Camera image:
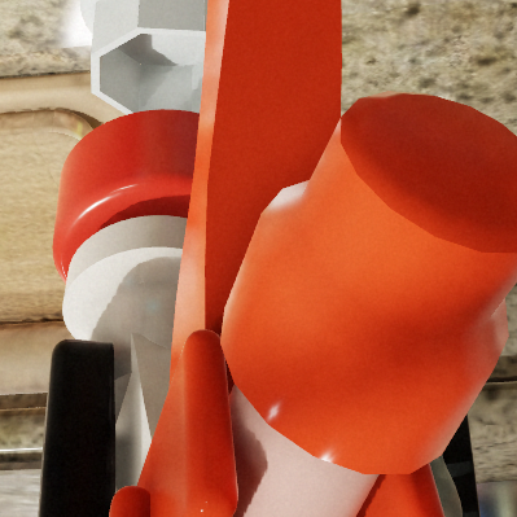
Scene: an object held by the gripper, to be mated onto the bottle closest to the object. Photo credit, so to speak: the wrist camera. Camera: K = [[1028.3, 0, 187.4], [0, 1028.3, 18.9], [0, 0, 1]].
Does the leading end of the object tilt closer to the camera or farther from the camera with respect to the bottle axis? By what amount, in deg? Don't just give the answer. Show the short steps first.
If it were straight, the object would be seen about 59° from end-on
It's seen about 45° from end-on
Its tail end leans 59 - 45 = 14° closer to the camera, so its leading end points farther from the camera
Answer: 14° farther
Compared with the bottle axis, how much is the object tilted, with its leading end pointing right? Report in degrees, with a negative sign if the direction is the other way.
-2
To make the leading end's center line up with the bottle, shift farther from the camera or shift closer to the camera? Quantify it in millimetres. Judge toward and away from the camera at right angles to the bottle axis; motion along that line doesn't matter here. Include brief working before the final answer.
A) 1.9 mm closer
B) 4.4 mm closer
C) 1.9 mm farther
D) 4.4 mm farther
Leading end at (165, 188), bottle at (167, 77)
Gap along the axis ≈ 20.3 mm
Pushed straight on, it lands at (169, 84)
Its miss has a component of 6.9 px farther from the camera
Scale that way ≈ 3.55 px/mm
Offset = 6.9 / 3.55 = 1.9 mm
Answer: A
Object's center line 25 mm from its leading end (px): (165, 320)
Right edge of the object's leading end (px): (269, 190)
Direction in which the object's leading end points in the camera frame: [-0.02, -0.59, 0.81]
